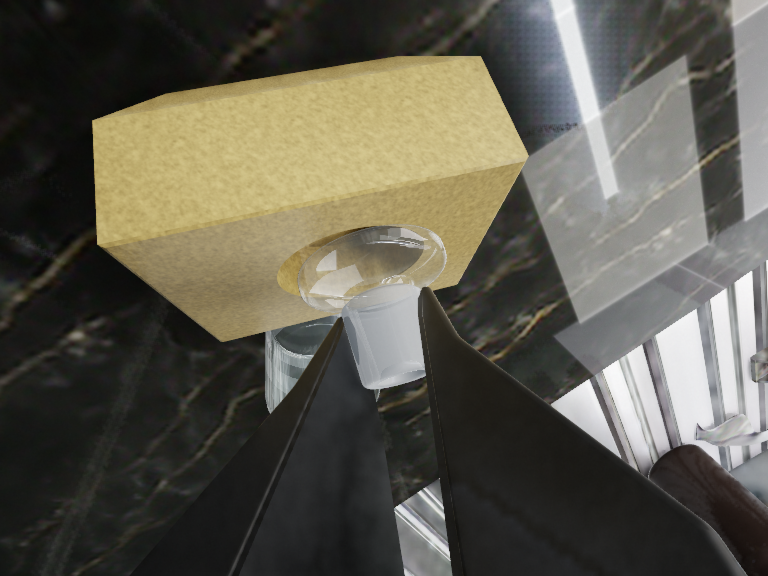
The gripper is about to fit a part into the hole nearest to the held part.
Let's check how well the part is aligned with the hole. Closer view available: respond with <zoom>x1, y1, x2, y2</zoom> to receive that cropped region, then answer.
<zoom>190, 150, 530, 490</zoom>
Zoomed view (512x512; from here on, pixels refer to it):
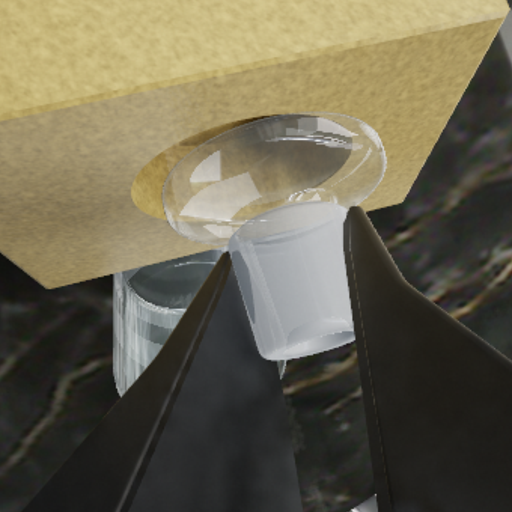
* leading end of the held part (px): (271, 169)
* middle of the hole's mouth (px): (245, 175)
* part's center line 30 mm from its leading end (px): (319, 340)
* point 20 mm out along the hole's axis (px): (273, 281)
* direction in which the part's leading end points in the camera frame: [-0.26, -0.89, 0.36]
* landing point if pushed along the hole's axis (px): (268, 158)
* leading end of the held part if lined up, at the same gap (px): (247, 185)
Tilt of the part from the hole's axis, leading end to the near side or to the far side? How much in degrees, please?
far side, 1 deg
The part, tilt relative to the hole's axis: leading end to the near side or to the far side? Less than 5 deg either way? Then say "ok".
ok
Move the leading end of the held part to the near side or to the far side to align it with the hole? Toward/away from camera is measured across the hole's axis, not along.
far side
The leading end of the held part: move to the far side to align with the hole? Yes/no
yes
